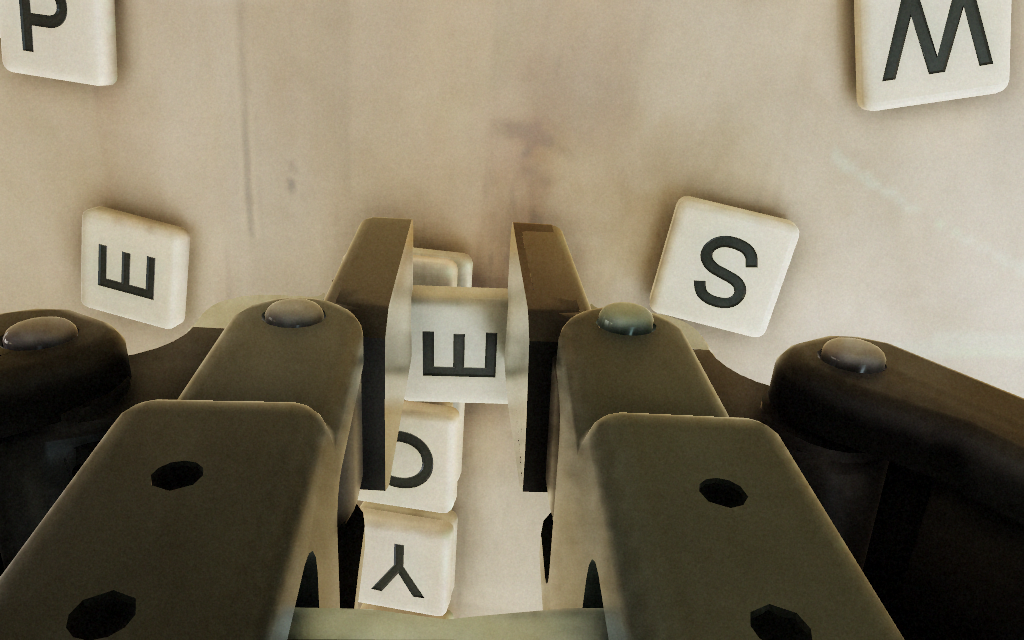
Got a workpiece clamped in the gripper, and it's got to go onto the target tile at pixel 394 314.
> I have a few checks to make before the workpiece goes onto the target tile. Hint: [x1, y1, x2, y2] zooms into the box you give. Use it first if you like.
[140, 100, 620, 580]
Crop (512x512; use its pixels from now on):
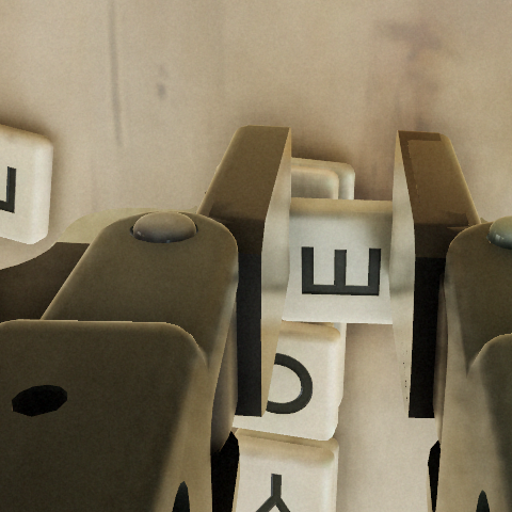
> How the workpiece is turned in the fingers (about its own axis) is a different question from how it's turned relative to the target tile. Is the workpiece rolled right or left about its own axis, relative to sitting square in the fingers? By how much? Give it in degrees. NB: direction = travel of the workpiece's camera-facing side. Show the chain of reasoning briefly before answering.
Across its leading end, its midline runs from (277, 253) to (407, 257)
Square in the fingers, that would run from (277, 252) to (407, 258)
So it's rolled about 1° left
So: left, 1 degree
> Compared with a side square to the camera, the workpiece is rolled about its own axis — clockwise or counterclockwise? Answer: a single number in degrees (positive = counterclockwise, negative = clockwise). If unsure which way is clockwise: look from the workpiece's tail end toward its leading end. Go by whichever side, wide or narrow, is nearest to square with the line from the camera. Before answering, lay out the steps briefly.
Across its leading end, its midline runs from (277, 253) to (407, 257)
Square to the camera, that would run from (277, 251) to (407, 259)
So it's rolled about 2° counterclockwise
So: 2
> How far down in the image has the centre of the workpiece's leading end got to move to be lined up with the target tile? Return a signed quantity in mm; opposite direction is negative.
-1.4
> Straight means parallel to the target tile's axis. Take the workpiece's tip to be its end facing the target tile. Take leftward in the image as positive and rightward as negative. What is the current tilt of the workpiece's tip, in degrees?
11°
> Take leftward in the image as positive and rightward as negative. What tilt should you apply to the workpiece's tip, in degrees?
-11°
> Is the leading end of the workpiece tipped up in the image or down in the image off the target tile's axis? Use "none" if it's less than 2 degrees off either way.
up
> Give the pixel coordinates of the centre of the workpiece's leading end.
(343, 255)
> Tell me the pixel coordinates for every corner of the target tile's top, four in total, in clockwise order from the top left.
(212, 162), (333, 176), (328, 293), (213, 278)
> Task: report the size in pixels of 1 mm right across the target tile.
6.2
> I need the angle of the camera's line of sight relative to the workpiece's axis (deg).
32 degrees
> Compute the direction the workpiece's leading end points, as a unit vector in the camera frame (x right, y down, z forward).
[-0.02, -0.51, 0.86]
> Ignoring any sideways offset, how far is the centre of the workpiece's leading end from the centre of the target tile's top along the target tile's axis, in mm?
5.8 mm
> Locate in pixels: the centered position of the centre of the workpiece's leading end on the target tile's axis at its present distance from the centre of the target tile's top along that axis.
(258, 241)
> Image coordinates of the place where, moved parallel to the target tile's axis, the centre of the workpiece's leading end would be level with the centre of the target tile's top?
(352, 242)
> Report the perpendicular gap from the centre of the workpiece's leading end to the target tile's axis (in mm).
12.9 mm
